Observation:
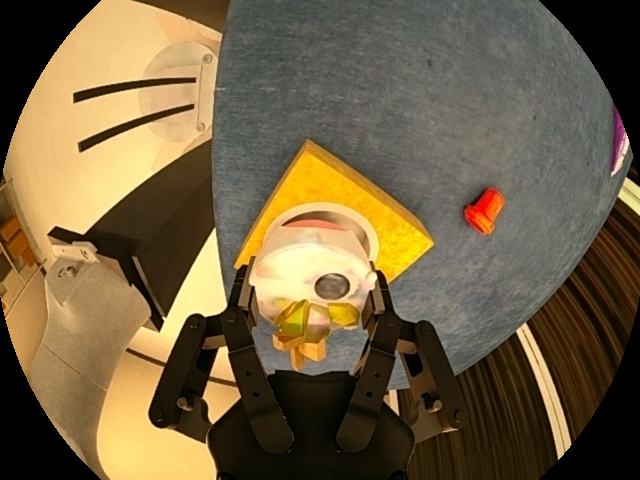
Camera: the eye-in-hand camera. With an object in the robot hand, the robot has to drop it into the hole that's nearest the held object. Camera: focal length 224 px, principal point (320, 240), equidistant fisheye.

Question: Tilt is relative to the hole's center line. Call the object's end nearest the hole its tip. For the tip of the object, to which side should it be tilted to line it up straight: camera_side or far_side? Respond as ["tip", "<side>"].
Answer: ["tip", "camera_side"]

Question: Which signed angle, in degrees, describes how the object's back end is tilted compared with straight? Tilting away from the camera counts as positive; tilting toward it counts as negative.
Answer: -4°

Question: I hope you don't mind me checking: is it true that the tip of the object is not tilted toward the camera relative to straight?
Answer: Yes

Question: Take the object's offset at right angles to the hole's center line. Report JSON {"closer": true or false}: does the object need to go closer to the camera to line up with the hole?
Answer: {"closer": false}

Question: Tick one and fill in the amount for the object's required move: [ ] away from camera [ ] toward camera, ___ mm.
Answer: Away from camera, 5.5 mm

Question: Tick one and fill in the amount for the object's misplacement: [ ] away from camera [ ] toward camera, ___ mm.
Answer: Toward camera, 5.5 mm

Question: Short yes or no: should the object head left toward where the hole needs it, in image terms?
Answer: No

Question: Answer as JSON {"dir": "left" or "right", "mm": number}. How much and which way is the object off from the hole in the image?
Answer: {"dir": "left", "mm": 6.0}

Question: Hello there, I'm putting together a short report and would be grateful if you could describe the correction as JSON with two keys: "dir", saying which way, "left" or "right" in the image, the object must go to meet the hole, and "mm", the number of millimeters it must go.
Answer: {"dir": "right", "mm": 6.0}
